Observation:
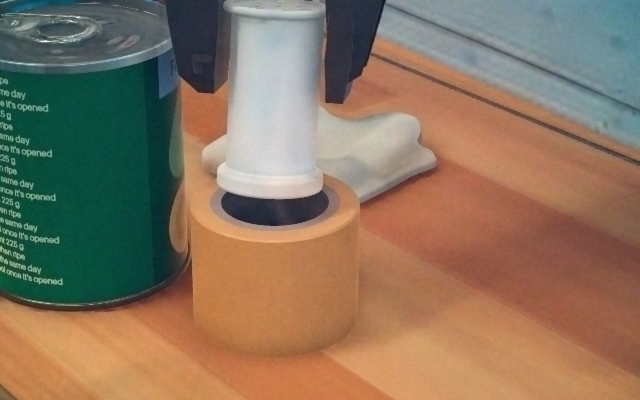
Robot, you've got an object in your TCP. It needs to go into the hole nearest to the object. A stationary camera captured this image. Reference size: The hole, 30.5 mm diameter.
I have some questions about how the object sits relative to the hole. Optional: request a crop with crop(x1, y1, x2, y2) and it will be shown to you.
crop(100, 0, 430, 330)
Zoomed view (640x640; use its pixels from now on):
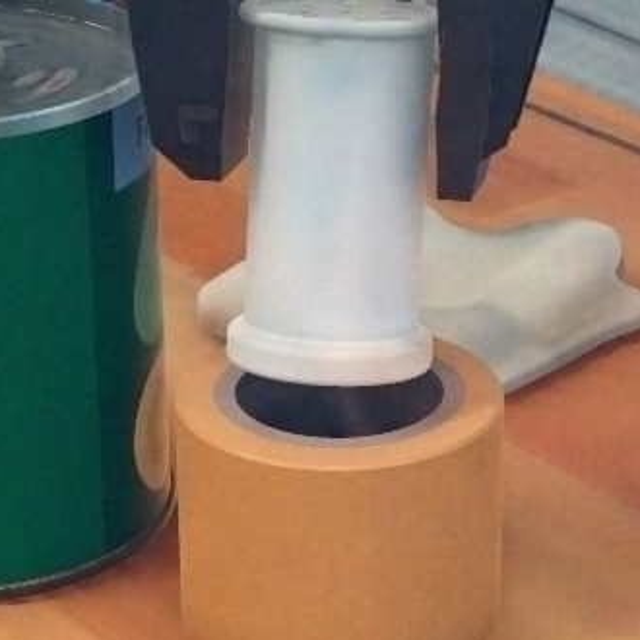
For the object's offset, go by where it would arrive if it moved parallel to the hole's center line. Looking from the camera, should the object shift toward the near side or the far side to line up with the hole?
Far side
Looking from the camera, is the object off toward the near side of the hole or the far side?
Near side
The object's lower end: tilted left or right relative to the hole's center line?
left
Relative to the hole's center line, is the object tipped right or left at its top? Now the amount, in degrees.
right, 3°
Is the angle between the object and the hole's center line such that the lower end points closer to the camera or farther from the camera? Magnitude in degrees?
closer, 11°
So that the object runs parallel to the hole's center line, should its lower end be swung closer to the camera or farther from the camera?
farther
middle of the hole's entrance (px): (339, 390)
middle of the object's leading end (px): (328, 362)
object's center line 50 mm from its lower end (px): (346, 15)
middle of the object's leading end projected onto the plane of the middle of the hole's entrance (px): (329, 396)
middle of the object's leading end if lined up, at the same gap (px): (339, 356)
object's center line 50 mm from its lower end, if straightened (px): (325, 30)
